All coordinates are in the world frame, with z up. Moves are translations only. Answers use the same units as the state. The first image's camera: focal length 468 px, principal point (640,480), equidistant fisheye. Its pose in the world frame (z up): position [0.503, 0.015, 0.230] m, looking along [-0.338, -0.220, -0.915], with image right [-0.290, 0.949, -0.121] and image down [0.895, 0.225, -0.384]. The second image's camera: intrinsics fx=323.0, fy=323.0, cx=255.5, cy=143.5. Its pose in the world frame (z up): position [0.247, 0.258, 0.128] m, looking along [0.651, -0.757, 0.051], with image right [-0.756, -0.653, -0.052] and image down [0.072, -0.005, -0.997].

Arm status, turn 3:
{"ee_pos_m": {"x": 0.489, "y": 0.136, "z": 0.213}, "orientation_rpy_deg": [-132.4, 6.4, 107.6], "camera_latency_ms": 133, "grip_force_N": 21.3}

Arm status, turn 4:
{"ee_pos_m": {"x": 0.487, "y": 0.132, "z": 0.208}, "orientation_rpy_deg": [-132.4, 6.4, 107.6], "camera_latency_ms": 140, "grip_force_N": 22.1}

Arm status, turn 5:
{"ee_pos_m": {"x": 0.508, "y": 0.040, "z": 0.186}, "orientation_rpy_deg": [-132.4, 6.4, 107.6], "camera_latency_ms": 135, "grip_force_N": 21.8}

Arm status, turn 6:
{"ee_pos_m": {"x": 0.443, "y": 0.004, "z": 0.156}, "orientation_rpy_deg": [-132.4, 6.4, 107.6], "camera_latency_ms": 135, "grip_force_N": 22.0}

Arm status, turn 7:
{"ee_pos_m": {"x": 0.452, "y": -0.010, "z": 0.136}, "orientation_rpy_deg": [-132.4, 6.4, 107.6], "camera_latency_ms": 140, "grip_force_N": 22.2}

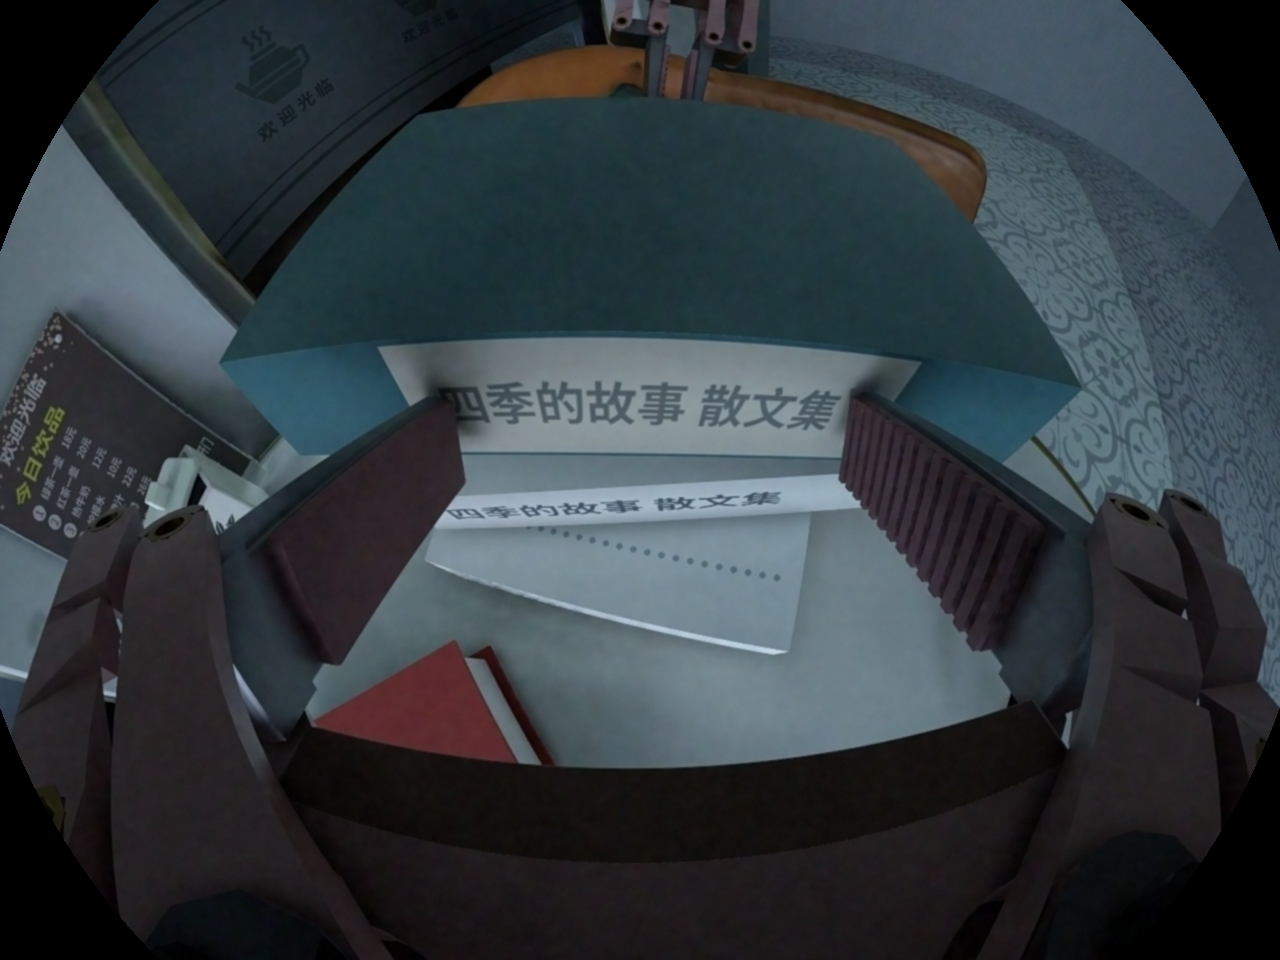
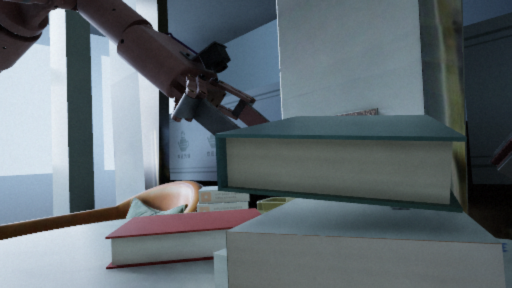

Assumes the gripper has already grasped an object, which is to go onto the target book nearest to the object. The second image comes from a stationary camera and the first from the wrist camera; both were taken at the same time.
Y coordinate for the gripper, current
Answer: -0.010
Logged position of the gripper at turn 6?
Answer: {"x": 0.443, "y": 0.004, "z": 0.156}
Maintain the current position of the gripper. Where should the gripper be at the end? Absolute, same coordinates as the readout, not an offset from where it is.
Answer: {"x": 0.452, "y": -0.010, "z": 0.136}
